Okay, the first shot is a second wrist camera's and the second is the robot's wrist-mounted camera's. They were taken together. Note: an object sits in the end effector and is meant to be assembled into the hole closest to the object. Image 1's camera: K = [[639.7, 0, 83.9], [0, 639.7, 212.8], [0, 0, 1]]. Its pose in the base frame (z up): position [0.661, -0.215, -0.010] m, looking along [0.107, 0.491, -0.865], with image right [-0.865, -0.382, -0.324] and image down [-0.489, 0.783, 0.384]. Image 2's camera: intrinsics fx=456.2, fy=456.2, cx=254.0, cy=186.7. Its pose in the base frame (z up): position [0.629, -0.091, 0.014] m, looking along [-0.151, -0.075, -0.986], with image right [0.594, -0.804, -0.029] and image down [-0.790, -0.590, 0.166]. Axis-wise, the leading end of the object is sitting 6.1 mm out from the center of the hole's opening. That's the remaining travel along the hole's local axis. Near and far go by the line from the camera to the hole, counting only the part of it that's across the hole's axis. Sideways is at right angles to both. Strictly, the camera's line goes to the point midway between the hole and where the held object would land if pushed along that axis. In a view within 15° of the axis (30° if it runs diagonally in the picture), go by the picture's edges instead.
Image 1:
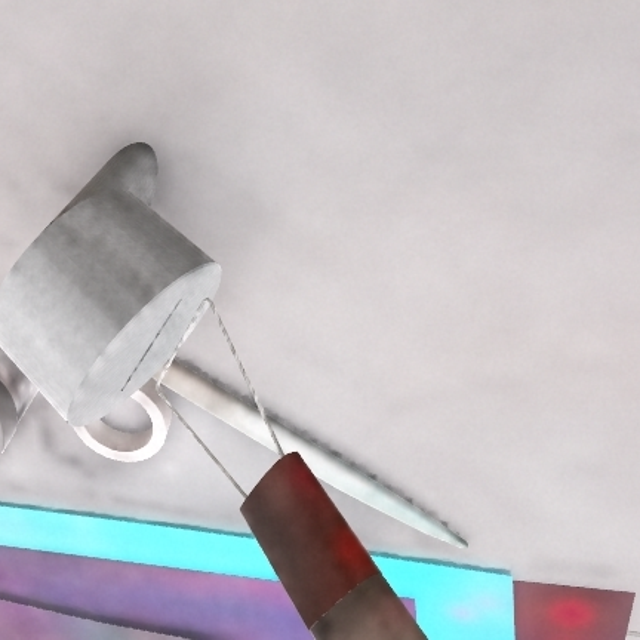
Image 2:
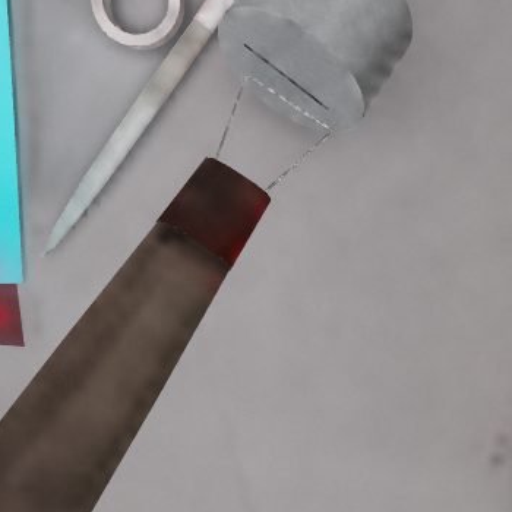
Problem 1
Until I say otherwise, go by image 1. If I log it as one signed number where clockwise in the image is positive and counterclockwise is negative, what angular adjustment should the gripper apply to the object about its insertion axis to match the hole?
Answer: 5°
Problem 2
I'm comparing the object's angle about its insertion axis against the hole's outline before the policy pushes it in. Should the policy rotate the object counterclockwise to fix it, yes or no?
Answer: No.
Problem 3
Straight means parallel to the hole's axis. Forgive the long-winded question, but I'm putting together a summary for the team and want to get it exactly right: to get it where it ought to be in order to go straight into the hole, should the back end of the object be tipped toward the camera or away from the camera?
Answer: Away
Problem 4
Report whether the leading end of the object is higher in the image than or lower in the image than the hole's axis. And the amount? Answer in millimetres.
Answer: 8 mm higher
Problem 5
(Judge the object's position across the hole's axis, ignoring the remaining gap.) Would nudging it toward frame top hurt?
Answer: Yes
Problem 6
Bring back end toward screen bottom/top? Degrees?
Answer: Toward screen top, 13°
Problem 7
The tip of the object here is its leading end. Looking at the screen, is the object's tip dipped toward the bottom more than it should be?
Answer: No
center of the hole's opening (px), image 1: [149, 347]
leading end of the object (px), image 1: [179, 342]
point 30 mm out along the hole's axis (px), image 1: [221, 417]
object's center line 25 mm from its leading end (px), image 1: [221, 408]
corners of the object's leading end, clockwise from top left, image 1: [204, 295], [207, 295], [156, 384], [153, 384]
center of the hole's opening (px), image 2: [286, 77]
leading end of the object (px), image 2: [290, 101]
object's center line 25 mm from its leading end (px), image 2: [265, 139]
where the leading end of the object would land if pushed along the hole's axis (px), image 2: [298, 90]
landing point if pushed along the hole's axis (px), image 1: [164, 329]
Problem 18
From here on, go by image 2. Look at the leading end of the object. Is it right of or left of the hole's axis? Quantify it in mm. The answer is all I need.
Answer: 7 mm right
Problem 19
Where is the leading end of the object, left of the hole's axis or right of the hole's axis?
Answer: right
